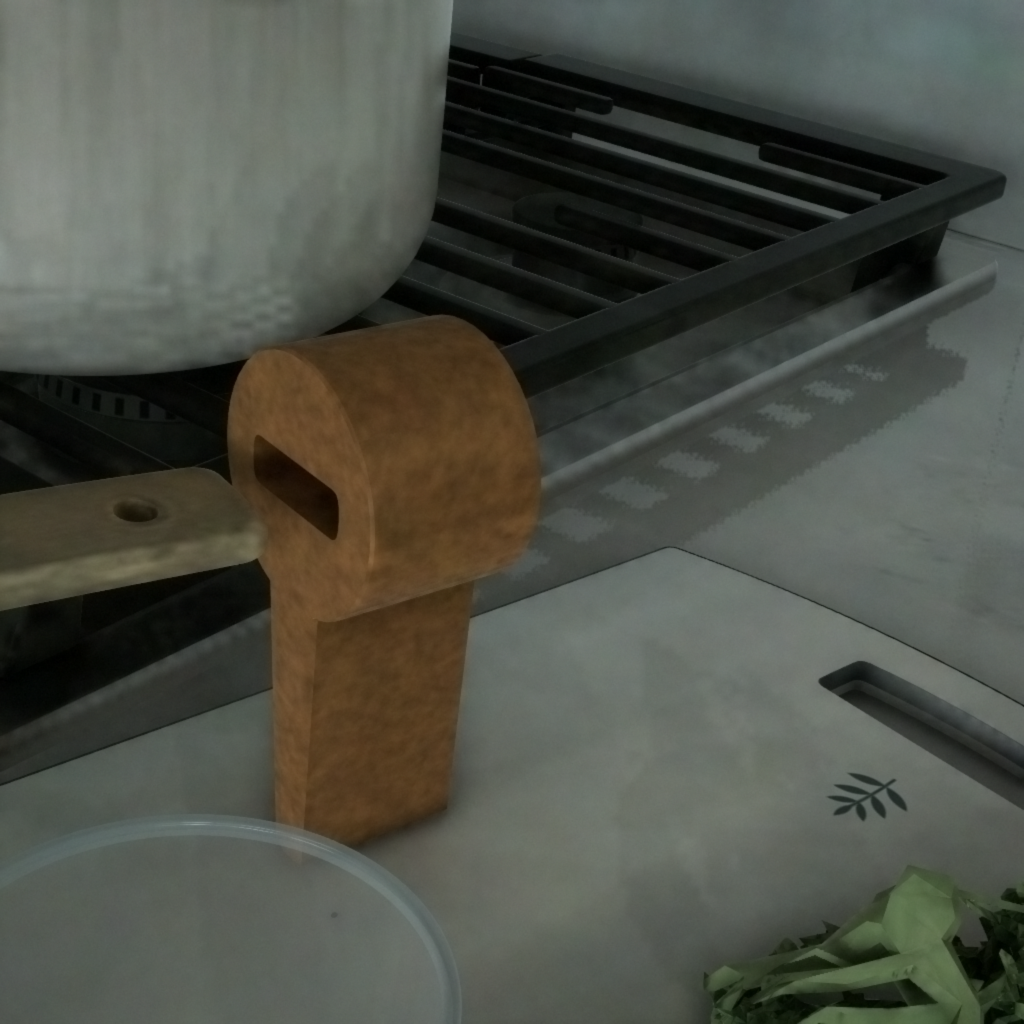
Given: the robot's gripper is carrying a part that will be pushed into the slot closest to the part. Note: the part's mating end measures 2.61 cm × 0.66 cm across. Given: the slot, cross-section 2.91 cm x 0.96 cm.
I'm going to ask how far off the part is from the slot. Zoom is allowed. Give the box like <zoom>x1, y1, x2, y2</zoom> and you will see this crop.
<zoom>0, 330, 420, 750</zoom>
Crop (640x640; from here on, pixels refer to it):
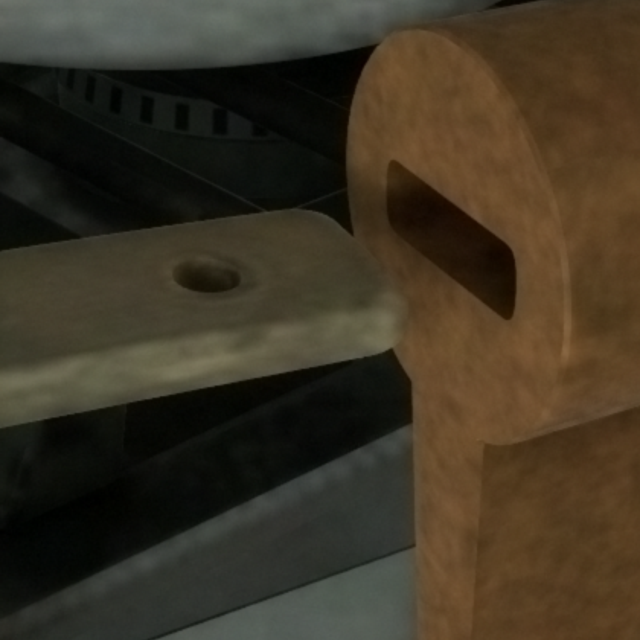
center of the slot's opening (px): (449, 238)
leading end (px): (373, 273)
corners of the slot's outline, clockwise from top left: (386, 153), (517, 252), (514, 327), (385, 225)
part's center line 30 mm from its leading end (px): (119, 316)
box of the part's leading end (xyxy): [330, 213, 419, 334]
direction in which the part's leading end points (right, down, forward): [0.81, -0.16, 0.56]
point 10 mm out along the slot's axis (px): (372, 257)
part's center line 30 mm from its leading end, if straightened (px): (124, 335)
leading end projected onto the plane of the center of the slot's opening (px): (451, 253)
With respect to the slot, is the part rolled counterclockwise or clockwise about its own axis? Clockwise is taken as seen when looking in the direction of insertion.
clockwise
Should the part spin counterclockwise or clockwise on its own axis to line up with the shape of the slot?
counterclockwise
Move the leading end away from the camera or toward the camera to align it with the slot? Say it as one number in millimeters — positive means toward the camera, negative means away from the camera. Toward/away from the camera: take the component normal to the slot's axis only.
0.3
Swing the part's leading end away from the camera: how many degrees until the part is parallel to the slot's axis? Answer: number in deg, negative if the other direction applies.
0
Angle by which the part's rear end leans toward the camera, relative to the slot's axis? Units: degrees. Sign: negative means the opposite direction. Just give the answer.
0
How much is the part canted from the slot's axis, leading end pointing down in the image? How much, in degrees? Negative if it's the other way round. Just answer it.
4
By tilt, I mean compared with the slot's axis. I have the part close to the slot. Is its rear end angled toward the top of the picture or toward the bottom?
Top
